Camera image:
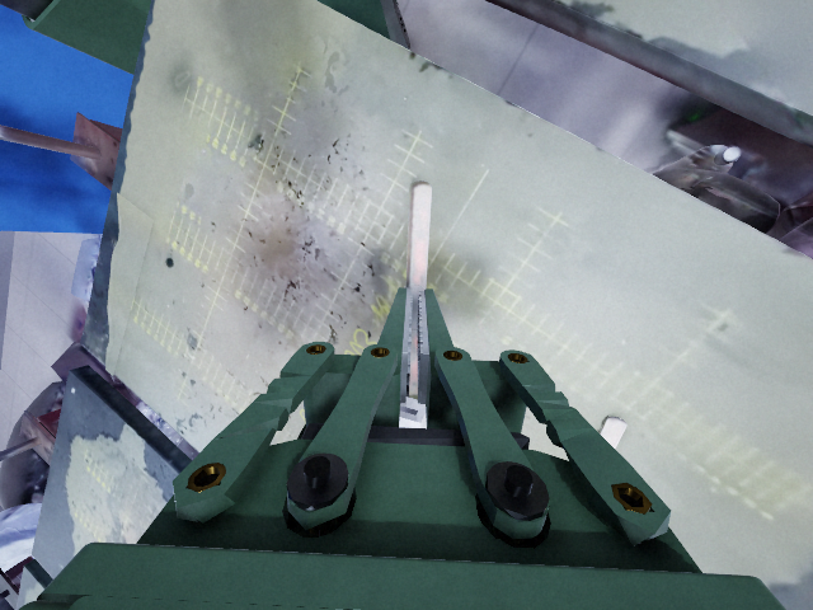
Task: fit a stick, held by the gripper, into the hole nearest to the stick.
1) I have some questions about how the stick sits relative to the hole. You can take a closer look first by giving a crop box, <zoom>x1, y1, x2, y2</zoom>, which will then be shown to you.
<zoom>340, 340, 470, 470</zoom>
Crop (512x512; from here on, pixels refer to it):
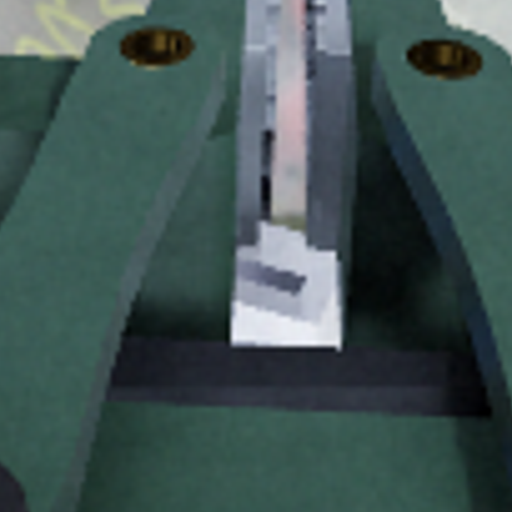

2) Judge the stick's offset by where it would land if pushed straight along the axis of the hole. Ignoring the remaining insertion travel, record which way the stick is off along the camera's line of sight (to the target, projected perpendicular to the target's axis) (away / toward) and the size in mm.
Toward, 4 mm

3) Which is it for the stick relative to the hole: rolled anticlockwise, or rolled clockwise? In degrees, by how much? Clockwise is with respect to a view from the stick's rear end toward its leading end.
Anticlockwise, 17 degrees

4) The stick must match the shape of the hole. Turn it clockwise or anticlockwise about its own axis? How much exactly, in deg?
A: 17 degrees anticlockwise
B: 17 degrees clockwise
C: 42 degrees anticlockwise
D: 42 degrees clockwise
B

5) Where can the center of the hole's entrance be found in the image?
(265, 275)

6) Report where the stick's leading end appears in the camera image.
(278, 214)

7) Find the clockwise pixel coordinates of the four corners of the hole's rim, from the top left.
(232, 256), (307, 276), (298, 295), (222, 274)

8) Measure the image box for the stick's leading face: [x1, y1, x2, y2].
[248, 208, 308, 220]

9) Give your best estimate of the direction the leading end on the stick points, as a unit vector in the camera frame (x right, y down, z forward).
[-0.03, 0.92, 0.38]

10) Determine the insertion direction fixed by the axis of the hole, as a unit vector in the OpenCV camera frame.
[-0.02, 0.92, 0.40]

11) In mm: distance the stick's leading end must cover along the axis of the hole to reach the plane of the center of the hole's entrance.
16 mm

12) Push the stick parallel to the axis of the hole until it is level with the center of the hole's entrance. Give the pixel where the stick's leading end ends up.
(275, 294)
